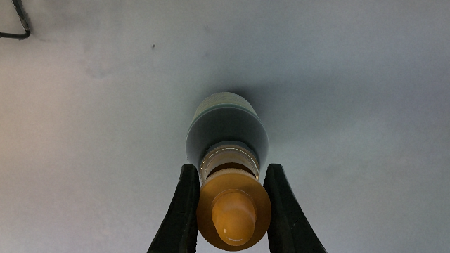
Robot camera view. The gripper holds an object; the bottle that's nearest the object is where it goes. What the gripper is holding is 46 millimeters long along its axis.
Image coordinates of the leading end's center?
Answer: [231, 203]
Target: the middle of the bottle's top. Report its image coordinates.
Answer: [231, 188]
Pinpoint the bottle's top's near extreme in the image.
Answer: [228, 162]
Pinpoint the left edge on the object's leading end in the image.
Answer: [196, 206]
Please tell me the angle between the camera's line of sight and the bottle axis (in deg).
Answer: 23.5 degrees
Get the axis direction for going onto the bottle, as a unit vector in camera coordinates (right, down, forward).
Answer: [-0.02, -0.22, 0.98]
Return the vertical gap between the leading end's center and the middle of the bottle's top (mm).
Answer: 9.2 mm
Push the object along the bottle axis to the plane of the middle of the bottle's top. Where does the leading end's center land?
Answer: [230, 194]
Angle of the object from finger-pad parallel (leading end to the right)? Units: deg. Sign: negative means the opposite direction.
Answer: +0.8
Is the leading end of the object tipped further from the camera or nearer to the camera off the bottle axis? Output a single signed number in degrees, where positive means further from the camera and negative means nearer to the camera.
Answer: +16.3
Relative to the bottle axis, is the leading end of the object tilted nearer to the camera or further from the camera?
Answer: further
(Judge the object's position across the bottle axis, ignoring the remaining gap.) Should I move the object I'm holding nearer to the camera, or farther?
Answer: I should move it nearer.
